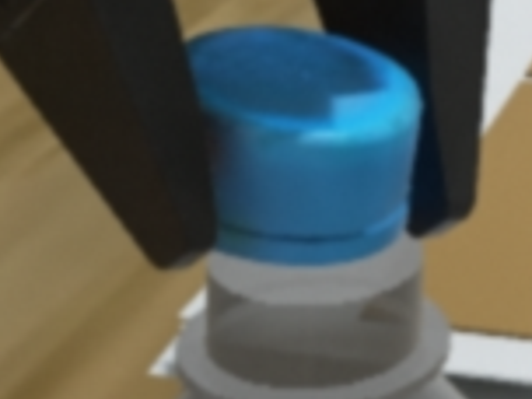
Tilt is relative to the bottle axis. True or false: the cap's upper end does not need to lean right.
true
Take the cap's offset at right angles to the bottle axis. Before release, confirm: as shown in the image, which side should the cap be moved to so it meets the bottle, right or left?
Right
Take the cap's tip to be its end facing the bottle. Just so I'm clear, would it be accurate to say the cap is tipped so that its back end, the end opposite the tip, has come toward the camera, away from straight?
Yes
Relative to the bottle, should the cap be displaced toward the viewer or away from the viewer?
Toward the viewer
